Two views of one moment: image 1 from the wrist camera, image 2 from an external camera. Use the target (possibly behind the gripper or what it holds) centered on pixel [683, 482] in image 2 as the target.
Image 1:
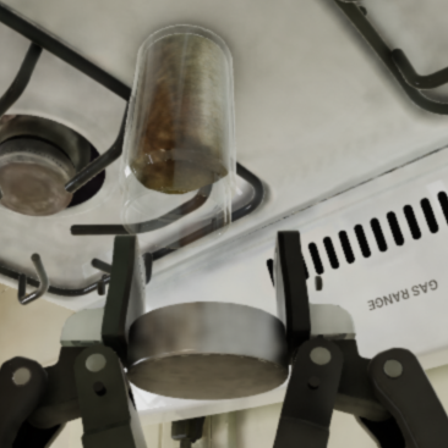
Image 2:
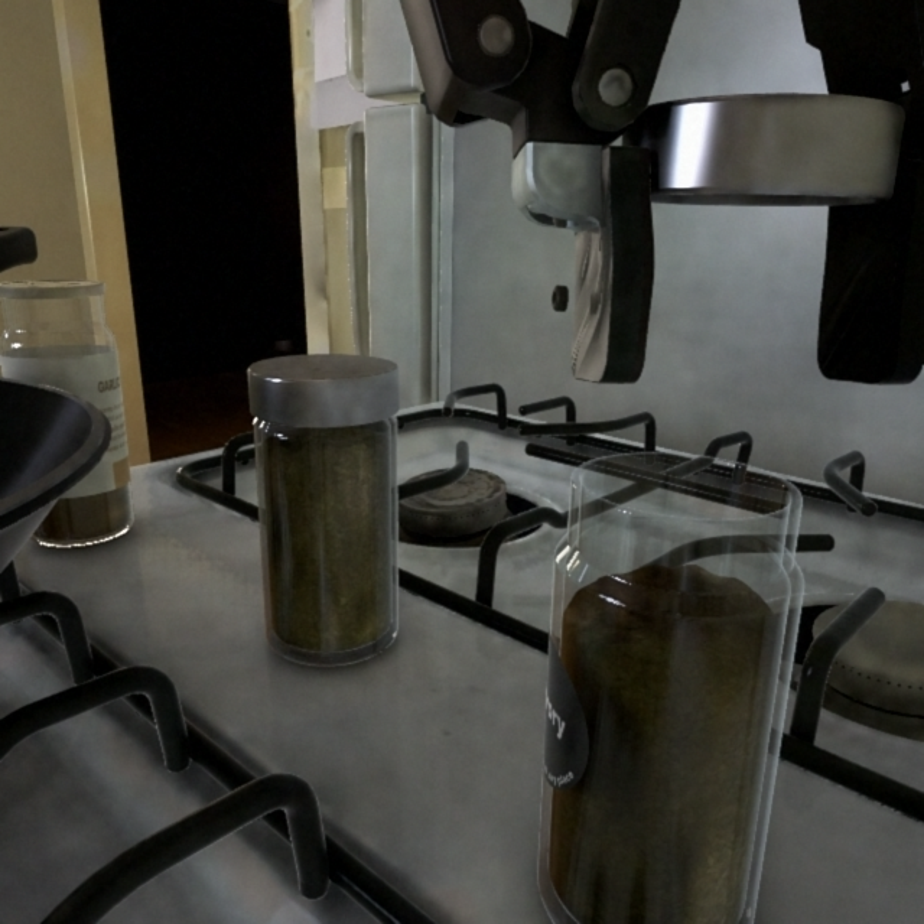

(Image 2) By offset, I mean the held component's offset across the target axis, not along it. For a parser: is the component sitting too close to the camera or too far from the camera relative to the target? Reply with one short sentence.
It is too far from the camera.
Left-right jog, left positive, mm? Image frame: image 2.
5.8 mm
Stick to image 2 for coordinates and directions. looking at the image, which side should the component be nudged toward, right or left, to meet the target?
left
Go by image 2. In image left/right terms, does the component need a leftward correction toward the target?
Yes
